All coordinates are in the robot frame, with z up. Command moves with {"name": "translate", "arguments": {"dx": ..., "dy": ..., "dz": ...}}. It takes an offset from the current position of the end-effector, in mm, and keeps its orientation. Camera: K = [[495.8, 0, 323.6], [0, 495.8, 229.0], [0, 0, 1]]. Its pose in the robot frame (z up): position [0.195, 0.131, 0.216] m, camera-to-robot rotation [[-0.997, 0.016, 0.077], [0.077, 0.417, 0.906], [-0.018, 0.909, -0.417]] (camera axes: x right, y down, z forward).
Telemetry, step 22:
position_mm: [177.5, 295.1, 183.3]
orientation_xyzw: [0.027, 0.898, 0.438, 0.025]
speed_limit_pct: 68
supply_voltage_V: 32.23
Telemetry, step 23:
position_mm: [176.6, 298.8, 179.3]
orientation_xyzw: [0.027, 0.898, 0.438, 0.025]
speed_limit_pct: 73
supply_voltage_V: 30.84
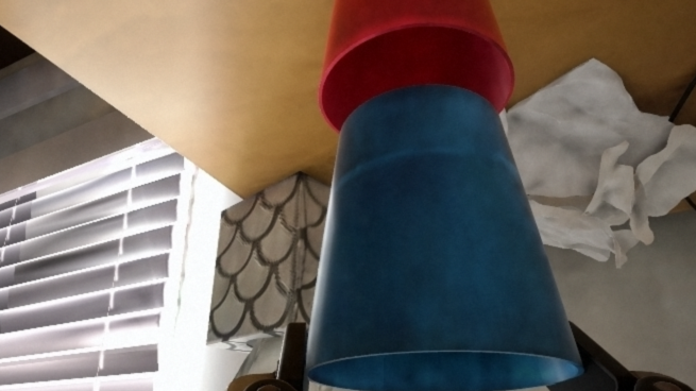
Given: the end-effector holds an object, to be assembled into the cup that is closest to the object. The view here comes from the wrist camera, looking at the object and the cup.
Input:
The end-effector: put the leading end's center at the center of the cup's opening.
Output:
{"name": "translate", "arguments": {"dx": -1.0, "dy": 11.5, "dz": -26.8}}
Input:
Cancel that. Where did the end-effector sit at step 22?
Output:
[177.5, 295.1, 183.3]
